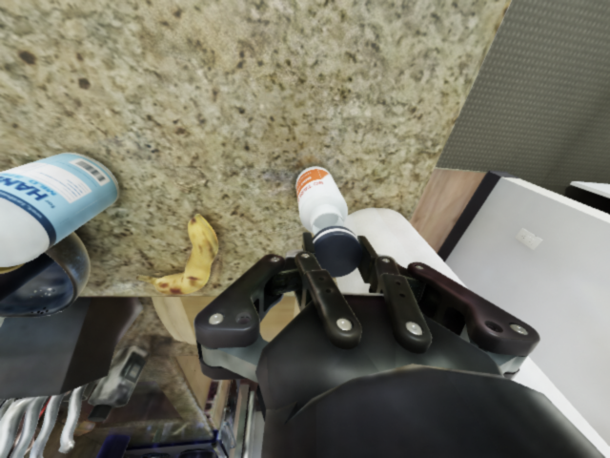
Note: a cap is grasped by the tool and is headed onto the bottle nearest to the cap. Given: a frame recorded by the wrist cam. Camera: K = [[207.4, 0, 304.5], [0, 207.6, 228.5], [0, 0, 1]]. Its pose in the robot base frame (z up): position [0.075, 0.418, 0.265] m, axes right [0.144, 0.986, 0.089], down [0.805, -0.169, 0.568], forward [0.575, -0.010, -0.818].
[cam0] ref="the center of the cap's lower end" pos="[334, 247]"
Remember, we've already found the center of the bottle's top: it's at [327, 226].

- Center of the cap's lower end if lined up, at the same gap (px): [335, 249]
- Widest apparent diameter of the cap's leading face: 49 px
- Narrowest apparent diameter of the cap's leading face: 41 px
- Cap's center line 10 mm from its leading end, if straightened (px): [336, 255]
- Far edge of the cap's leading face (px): [340, 266]

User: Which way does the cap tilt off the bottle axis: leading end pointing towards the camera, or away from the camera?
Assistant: Away

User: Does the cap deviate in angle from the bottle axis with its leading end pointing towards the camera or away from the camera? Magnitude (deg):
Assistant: 10° away

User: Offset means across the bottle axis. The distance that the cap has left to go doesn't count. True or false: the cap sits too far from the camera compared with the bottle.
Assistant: False

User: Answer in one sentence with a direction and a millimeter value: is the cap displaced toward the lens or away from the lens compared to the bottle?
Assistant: It is displaced 2 mm toward the lens.

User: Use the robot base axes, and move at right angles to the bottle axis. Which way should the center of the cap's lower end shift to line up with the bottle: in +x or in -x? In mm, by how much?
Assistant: 2 mm +x

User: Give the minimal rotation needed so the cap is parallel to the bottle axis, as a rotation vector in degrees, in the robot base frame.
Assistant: [-3, 9, 0]

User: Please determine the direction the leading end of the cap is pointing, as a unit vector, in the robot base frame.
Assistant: [0.16, 0.04, -0.99]

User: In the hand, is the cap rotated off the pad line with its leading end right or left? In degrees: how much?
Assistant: 0°

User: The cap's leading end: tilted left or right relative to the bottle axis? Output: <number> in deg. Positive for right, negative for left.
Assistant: 1

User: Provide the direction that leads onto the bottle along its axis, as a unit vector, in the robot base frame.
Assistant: [0.00, 0.00, -1.00]
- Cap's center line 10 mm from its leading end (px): [335, 254]
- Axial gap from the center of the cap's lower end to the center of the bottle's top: 33 mm
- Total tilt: 10°
